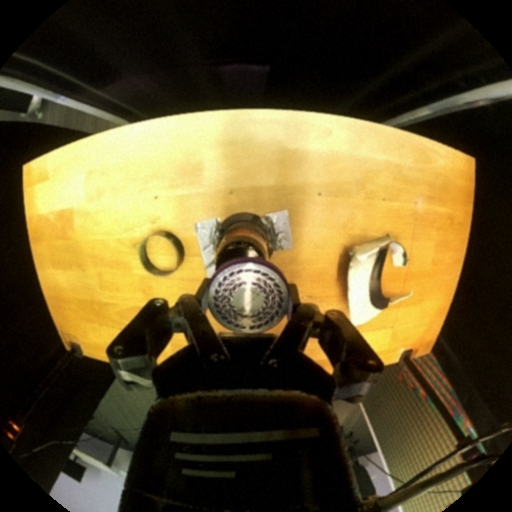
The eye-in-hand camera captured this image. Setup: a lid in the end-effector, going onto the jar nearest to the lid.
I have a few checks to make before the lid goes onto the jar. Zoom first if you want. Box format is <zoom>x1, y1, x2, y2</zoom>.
<zoom>160, 170, 340, 350</zoom>
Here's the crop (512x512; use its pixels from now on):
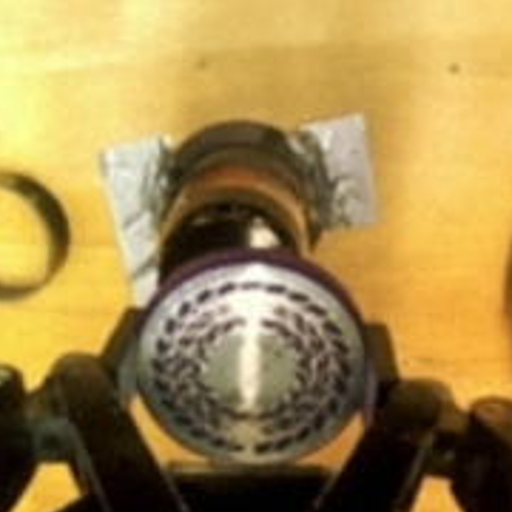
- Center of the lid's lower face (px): [251, 358]
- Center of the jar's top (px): [227, 286]
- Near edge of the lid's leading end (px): [265, 246]
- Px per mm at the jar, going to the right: 2.4
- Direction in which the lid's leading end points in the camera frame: [-0.01, -0.28, 0.96]
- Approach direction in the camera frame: [-0.01, -0.31, 0.95]
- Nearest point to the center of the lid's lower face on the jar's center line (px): [210, 394]
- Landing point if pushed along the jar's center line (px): [256, 258]

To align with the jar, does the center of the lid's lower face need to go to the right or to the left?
Left

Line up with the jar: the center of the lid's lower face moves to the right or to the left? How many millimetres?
Left, 10.6 mm

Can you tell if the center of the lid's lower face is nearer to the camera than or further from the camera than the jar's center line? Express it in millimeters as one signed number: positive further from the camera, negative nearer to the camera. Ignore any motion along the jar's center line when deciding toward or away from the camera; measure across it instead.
-13.6

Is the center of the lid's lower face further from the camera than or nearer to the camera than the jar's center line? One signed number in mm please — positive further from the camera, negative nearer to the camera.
-13.6
